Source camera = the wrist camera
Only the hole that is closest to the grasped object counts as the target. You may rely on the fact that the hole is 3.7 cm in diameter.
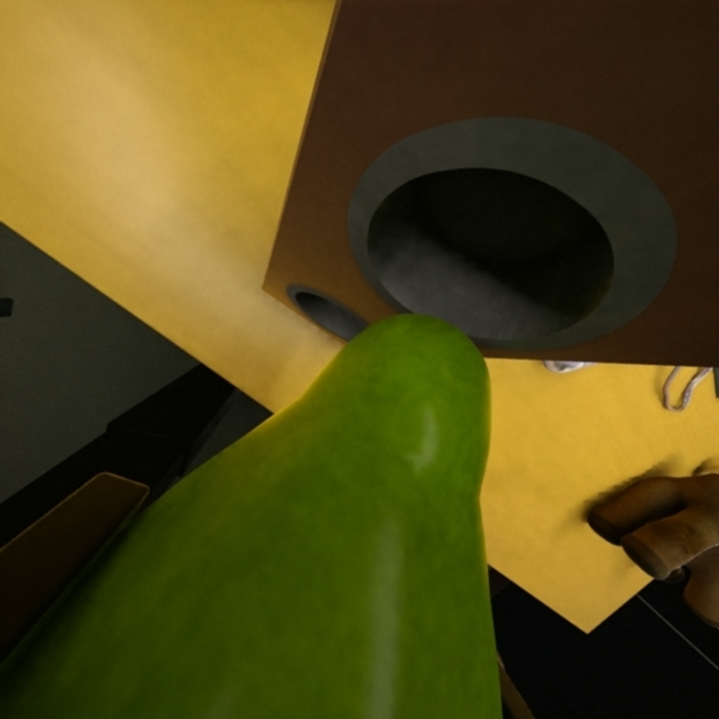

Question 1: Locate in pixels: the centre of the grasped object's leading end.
[437, 328]

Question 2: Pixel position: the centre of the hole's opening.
[460, 282]

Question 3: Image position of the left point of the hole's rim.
[367, 248]

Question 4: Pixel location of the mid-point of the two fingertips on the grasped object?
[289, 556]

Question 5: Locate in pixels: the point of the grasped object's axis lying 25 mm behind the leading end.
[387, 430]

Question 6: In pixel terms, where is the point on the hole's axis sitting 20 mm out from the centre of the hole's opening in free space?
[410, 382]

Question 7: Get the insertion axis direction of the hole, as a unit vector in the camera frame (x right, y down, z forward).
[0.48, -0.86, 0.19]

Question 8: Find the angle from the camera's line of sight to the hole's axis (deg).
53.4°

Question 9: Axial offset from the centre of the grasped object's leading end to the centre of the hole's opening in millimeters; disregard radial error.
3.3 mm

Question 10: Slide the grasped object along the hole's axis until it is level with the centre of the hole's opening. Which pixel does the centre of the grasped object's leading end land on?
[443, 316]

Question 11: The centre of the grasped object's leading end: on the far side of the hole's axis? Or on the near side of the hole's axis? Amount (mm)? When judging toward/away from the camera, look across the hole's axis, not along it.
far side, 13.4 mm

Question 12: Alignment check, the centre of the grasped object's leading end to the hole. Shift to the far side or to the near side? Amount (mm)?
near side, 13.4 mm
